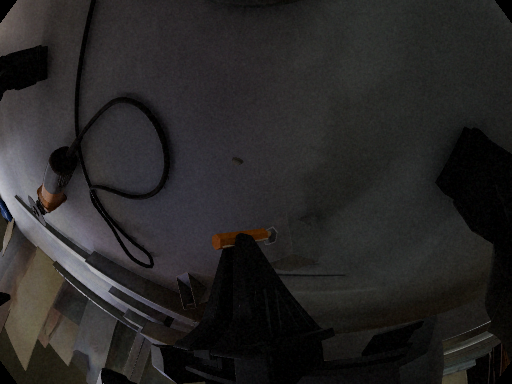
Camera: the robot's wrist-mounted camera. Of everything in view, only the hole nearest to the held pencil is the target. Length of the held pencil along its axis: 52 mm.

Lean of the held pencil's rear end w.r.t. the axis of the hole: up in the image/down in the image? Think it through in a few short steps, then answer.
Leading end at (272, 233)
50 mm back along its center line: (218, 241)
If it were straight, that would be at (219, 211)
The difference has a component of 28.0 px down in the image
At about 1.62 px/mm, that's 28.0 / 1.62 = 17.3 mm
Its rear end leans asin(17.3 / 50) = 20° that way, so its leading end points up in the image
Answer: Down

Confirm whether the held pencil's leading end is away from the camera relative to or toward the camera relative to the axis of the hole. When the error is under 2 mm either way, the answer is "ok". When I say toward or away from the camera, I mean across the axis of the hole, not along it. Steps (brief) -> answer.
Leading end at (272, 233), hole at (270, 236)
Gap along the axis ≈ 3.9 mm
Pushed straight in, it lands at (275, 234)
Its miss has a component of 4.0 px toward the camera
Scale that way ≈ 0.91 px/mm
Offset = 4.0 / 0.91 = 4.4 mm
Answer: Toward

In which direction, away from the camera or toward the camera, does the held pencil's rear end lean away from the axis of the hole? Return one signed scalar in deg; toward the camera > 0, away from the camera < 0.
9

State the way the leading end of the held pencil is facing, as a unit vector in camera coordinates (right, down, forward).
[0.70, 0.03, 0.72]

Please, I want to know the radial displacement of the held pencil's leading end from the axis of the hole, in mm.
5.1 mm
